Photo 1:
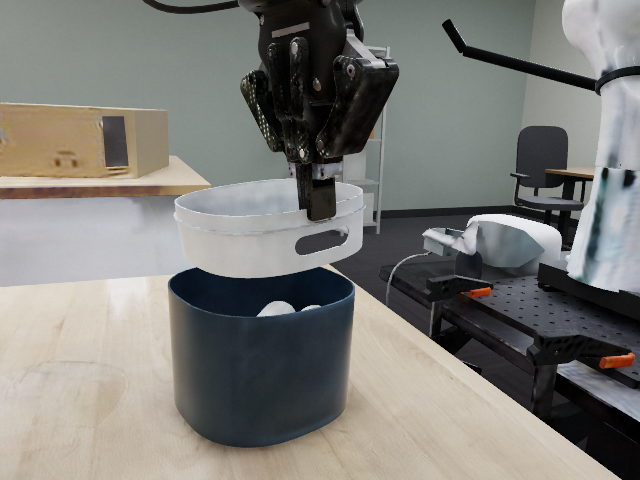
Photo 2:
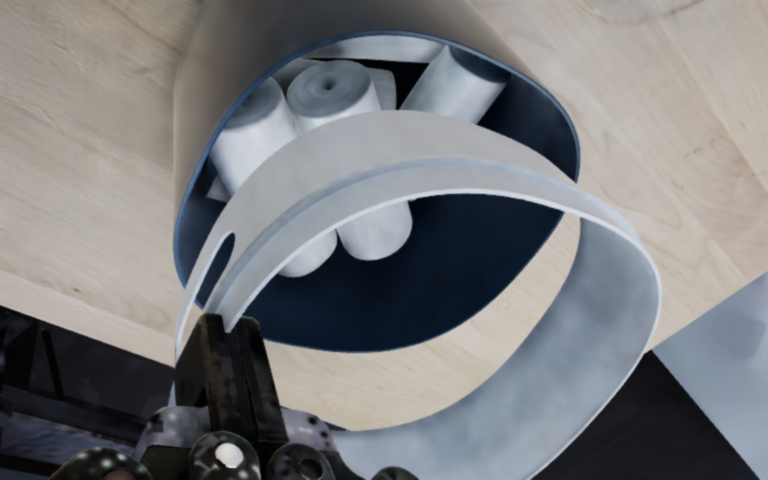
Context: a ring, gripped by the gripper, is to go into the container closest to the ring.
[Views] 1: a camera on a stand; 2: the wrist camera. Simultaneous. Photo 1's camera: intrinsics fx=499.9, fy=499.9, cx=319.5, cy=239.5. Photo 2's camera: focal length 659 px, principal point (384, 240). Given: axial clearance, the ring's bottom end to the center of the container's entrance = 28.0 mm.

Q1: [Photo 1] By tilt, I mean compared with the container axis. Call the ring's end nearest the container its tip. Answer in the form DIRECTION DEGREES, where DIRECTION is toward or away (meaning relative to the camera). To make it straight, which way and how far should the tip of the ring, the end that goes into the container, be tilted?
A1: toward 3
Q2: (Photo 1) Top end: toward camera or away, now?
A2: toward
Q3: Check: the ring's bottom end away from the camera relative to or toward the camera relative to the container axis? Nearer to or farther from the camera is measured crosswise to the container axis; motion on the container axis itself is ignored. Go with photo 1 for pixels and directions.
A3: Away
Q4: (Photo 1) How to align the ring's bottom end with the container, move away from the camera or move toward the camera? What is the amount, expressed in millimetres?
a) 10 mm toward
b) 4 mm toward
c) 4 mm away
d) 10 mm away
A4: b
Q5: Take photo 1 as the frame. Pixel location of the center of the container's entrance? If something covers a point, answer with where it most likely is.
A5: (262, 283)
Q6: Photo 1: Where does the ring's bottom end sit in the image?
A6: (272, 246)
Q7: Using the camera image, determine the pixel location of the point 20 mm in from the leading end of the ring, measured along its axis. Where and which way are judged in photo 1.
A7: (270, 221)
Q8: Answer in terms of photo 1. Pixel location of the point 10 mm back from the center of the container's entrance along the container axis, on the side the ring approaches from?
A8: (262, 271)
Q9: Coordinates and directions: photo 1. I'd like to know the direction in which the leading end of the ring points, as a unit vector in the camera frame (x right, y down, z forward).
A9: [0.05, 0.96, 0.28]
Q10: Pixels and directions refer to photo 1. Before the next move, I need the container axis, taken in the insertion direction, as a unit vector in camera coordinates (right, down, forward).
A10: [-0.03, 0.97, 0.23]
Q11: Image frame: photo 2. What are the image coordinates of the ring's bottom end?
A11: (389, 300)
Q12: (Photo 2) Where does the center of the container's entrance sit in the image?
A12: (383, 223)
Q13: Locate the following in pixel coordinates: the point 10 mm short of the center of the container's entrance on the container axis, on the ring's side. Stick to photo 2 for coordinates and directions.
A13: (391, 242)
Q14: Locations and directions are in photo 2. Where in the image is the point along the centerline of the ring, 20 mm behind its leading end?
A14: (410, 344)
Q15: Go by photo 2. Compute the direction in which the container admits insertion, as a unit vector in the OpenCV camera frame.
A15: [-0.25, -0.66, 0.71]
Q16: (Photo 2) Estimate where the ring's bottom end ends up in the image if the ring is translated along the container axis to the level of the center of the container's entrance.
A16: (369, 242)
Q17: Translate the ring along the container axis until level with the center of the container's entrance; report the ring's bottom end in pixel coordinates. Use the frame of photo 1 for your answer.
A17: (272, 281)
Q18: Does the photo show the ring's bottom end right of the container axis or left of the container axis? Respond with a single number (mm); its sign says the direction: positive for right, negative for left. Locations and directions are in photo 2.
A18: -7
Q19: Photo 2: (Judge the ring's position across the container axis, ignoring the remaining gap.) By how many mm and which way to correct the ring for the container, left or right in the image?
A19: 7 mm right
